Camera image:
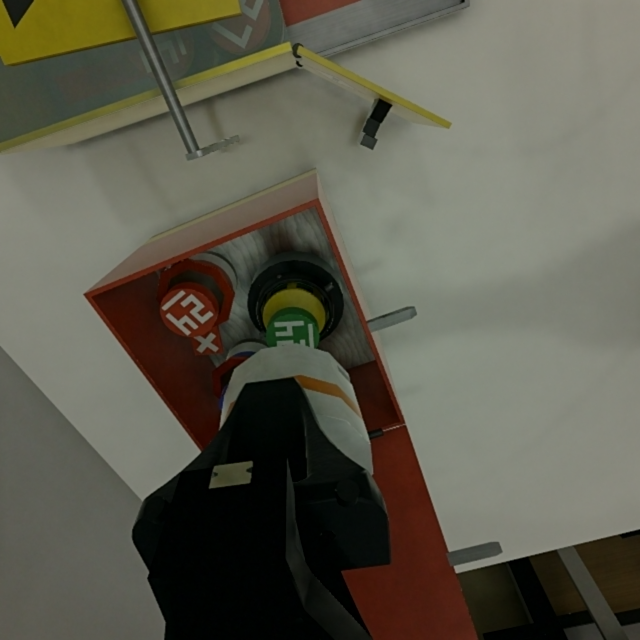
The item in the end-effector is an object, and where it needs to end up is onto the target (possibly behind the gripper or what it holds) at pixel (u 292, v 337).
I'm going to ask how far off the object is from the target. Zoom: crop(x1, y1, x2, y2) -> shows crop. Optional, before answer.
crop(200, 270, 410, 480)
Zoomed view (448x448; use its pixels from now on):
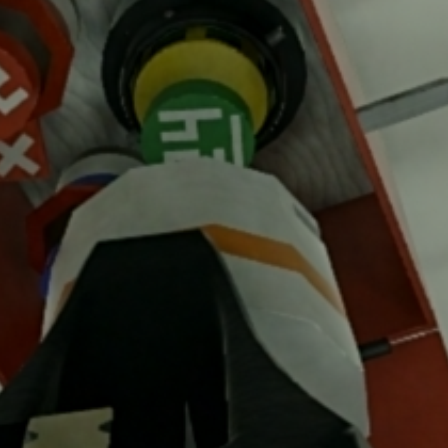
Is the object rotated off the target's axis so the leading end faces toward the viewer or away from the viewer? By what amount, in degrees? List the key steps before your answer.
Leading end at (190, 272)
10 mm back along its center line: (193, 299)
If it were straight, that would be at (188, 300)
The difference has a component of 0.8 px toward the viewer
At about 3.41 px/mm, that's 0.8 / 3.41 = 0.2 mm
Its back end leans asin(0.2 / 10) = 1° that way, so its leading end points away from the viewer
=> 1 degree away
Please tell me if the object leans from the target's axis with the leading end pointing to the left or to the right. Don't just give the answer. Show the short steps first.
Leading end at (190, 272)
10 mm back along its center line: (193, 299)
If it were straight, that would be at (188, 300)
The difference has a component of 4.3 px to the right
At about 4.43 px/mm, that's 4.3 / 4.43 = 1.0 mm
Its back end leans asin(1.0 / 10) = 6° that way, so its leading end points to the left
=> Left
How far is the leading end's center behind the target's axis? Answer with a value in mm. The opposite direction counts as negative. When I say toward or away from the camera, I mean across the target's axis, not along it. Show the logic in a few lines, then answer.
Leading end at (190, 272), target at (197, 144)
Gap along the axis ≈ 51.8 mm
Pushed straight on, it lands at (198, 157)
Its miss has a component of 12.1 px away from the viewer
Scale that way ≈ 2.96 px/mm
Offset = 12.1 / 2.96 = 4.1 mm
=> +4.1
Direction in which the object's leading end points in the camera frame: [-0.12, -0.46, 0.88]
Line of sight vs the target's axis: 31 degrees
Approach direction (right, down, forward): [-0.02, -0.47, 0.88]
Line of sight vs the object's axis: 38 degrees
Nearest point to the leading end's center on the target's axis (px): (189, 258)
